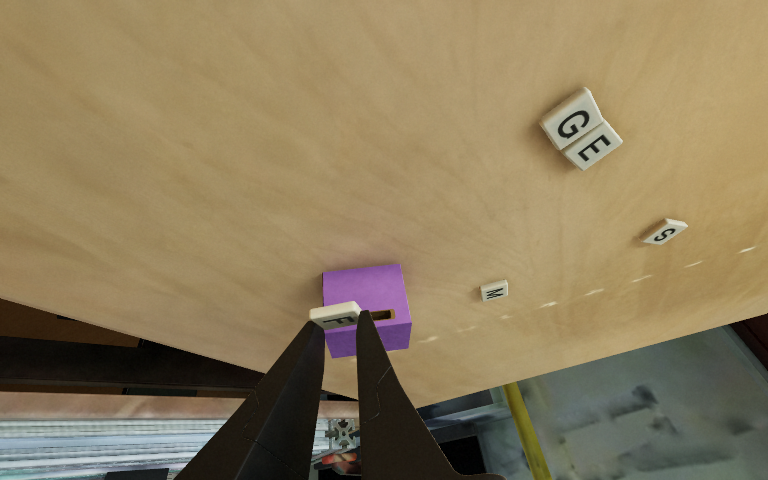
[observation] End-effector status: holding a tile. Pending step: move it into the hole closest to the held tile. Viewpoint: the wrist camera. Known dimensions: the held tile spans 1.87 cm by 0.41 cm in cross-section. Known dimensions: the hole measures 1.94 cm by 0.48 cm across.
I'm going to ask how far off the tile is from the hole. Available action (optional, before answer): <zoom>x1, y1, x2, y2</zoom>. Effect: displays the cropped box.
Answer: <zoom>290, 240, 460, 410</zoom>
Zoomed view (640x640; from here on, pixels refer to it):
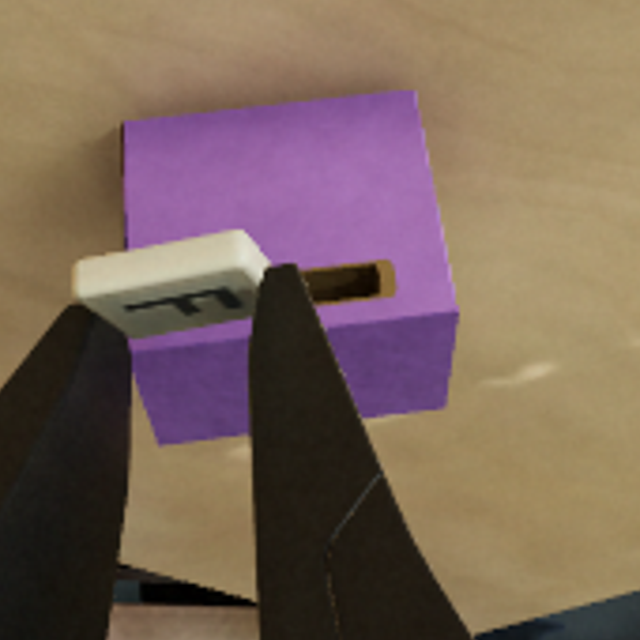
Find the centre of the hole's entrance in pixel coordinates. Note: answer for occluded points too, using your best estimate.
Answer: (310, 287)
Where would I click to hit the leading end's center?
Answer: (208, 310)
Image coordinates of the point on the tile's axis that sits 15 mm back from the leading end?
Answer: (167, 272)
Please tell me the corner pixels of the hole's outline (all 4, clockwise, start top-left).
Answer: (239, 280), (377, 263), (382, 295), (242, 312)
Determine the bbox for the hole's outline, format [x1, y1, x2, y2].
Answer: [239, 263, 382, 312]
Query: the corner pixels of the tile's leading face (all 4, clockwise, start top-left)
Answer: (128, 307), (285, 277), (289, 312), (130, 343)
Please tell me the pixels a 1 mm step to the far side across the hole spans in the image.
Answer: 6.7
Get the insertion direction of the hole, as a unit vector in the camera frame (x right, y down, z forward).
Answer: [0.00, 0.63, 0.78]
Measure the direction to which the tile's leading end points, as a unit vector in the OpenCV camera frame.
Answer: [0.18, 0.47, 0.86]
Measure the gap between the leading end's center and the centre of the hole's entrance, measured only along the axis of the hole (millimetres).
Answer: 27 mm
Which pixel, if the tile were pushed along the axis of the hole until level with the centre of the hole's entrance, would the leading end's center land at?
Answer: (227, 400)
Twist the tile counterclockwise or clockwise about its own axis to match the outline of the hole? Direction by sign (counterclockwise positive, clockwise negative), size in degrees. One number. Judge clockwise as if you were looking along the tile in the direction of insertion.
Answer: 1
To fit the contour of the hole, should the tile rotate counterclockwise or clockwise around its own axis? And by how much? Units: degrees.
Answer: Counterclockwise, 1 degree
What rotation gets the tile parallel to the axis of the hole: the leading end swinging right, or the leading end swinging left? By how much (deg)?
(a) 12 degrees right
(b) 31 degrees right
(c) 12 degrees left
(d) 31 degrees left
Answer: c
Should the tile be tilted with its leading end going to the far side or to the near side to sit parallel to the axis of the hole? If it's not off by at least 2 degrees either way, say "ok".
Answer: Near side
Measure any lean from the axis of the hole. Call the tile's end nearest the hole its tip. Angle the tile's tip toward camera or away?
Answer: toward
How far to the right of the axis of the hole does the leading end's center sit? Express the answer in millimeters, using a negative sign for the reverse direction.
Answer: -13
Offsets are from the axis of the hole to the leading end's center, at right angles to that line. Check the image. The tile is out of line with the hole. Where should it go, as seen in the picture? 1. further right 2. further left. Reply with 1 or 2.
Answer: 1
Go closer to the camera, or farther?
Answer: Farther.
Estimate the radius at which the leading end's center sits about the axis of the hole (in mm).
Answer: 19 mm
